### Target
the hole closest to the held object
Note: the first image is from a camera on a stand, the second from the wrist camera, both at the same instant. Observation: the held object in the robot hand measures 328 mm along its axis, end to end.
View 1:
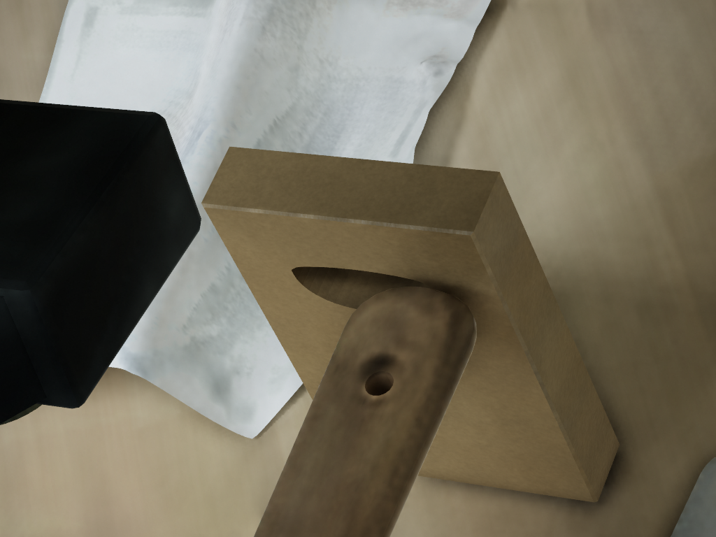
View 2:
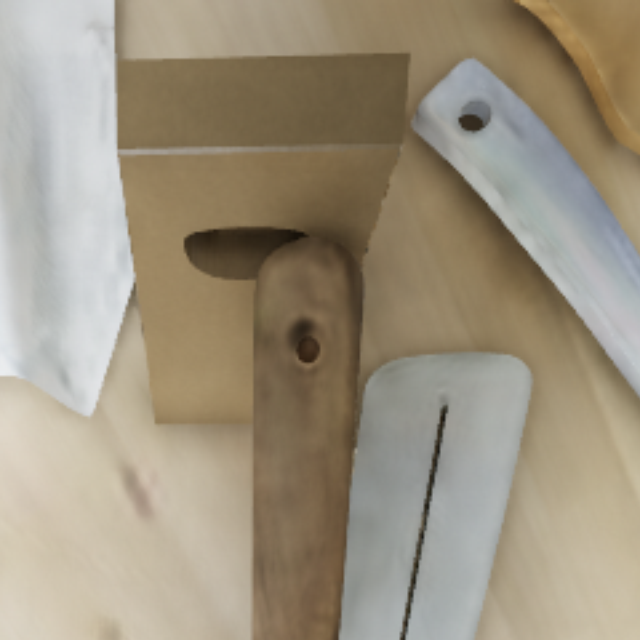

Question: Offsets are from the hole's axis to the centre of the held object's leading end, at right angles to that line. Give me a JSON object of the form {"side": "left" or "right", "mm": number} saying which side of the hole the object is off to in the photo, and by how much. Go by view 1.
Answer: {"side": "right", "mm": 12.6}
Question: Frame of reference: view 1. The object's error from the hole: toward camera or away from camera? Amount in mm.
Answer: Toward camera, 10.3 mm.
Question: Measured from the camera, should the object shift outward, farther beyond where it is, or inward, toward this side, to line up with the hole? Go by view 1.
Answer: Outward
